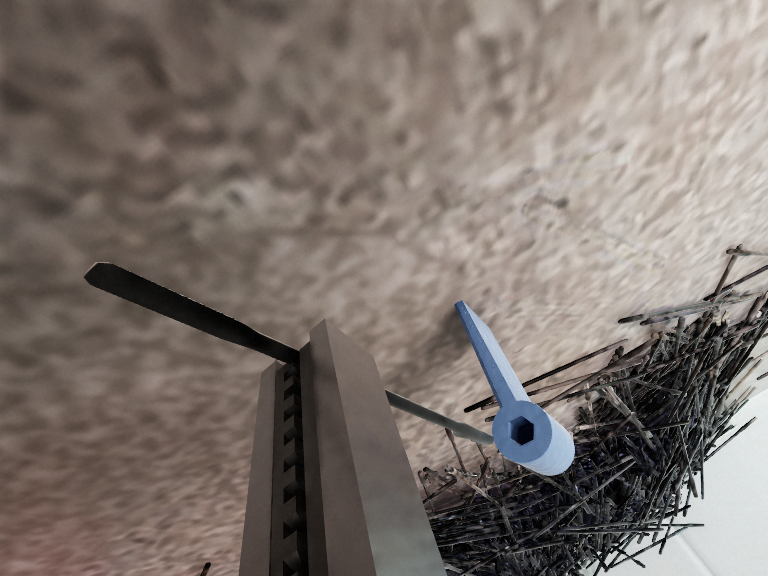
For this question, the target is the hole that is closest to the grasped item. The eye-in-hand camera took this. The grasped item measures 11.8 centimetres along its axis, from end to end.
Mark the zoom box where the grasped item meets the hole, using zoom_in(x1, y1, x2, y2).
zoom_in(450, 400, 560, 510)
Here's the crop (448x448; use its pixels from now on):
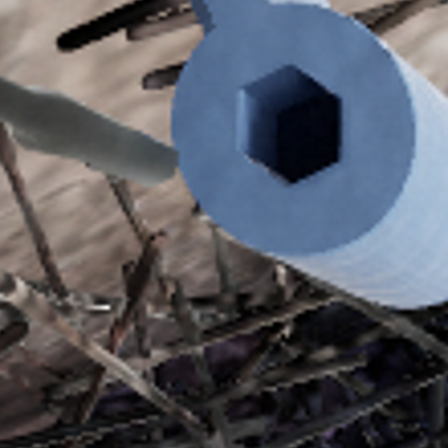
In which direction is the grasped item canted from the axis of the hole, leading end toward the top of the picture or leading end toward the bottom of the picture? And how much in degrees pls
Up, 1 degree
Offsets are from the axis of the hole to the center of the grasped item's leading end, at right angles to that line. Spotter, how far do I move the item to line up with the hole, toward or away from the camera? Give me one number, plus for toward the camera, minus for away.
+2.2 mm
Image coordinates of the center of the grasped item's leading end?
(162, 167)
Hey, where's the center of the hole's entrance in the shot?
(288, 124)
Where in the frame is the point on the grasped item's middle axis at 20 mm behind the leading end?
(56, 120)
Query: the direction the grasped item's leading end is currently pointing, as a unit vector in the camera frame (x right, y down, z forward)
[0.55, 0.42, 0.72]
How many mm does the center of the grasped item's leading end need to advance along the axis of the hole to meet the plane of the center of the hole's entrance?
13.8 mm
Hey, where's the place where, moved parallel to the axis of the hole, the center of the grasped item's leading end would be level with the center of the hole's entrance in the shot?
(223, 197)
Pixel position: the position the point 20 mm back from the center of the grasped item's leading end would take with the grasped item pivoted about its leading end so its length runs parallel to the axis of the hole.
(56, 113)
